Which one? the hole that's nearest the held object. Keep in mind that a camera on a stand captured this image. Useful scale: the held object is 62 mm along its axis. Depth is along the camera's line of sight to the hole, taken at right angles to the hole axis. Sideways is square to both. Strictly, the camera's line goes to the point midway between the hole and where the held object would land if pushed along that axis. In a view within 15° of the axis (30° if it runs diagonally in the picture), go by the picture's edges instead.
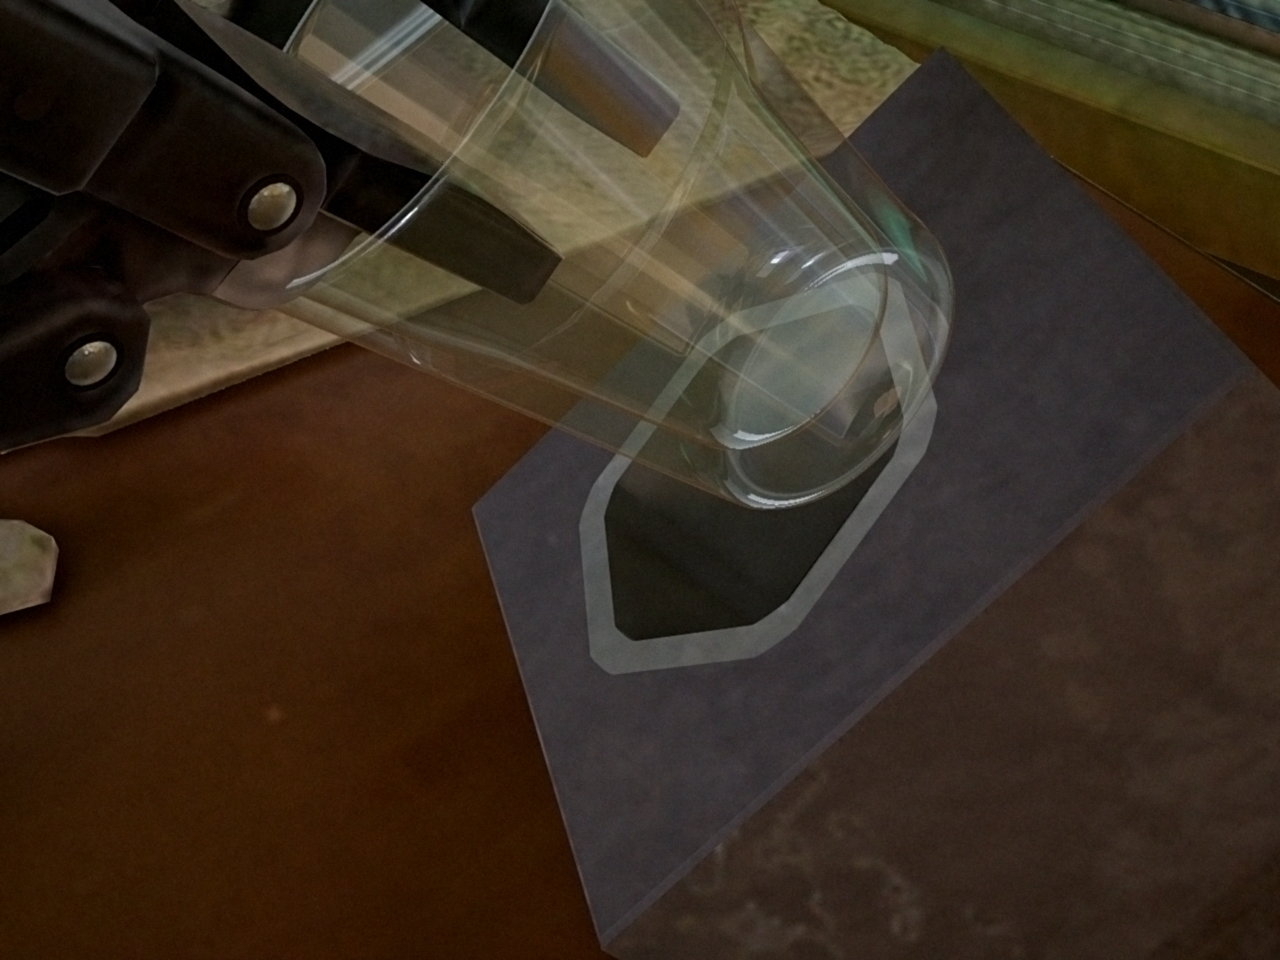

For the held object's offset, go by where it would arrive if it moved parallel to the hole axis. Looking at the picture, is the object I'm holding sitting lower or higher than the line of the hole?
higher
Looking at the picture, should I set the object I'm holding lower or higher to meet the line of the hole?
lower
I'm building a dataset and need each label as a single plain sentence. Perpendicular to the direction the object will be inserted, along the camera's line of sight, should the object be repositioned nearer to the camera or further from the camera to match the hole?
It should be repositioned further from the camera.
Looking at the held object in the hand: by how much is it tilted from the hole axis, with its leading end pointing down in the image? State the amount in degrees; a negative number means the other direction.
-4
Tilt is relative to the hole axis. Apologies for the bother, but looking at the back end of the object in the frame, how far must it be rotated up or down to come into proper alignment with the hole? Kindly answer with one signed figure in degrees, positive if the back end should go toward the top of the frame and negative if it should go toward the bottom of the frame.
+4°
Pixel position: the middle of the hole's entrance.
[743, 470]
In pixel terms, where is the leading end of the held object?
[832, 369]
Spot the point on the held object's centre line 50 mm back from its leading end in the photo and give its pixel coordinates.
[491, 118]
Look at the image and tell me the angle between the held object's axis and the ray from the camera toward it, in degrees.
54°
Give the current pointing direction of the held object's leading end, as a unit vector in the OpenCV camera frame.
[0.71, 0.45, 0.55]
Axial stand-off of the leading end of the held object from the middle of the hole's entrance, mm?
3.5 mm
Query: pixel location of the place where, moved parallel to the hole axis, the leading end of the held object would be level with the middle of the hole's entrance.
[852, 387]
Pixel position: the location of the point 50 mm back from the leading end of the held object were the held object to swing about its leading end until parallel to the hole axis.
[506, 87]
